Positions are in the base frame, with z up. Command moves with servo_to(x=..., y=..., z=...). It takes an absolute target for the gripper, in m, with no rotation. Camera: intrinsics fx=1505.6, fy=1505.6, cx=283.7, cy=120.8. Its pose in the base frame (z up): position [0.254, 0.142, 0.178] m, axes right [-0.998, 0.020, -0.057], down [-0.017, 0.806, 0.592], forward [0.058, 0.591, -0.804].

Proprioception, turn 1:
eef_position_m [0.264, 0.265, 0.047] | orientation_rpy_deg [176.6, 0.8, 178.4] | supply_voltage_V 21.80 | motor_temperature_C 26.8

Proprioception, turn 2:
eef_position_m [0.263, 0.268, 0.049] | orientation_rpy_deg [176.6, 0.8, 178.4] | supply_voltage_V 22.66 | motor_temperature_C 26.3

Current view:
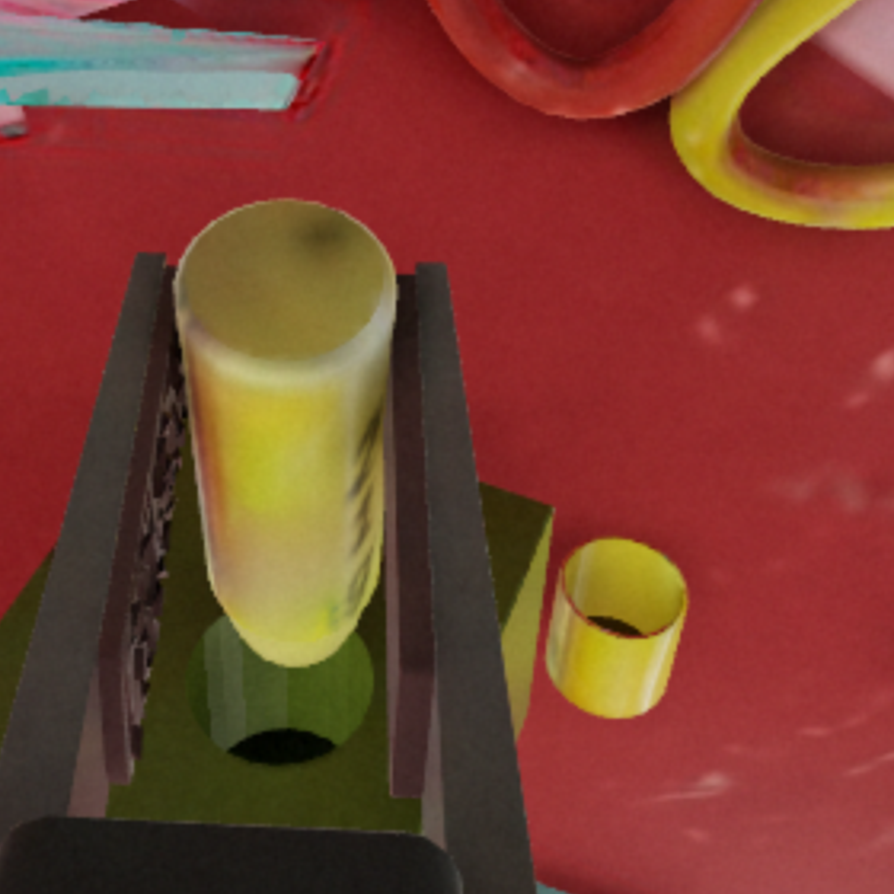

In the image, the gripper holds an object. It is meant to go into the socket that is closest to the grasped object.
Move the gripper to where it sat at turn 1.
servo_to(x=0.264, y=0.265, z=0.047)
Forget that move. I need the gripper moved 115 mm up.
servo_to(x=0.263, y=0.268, z=0.164)
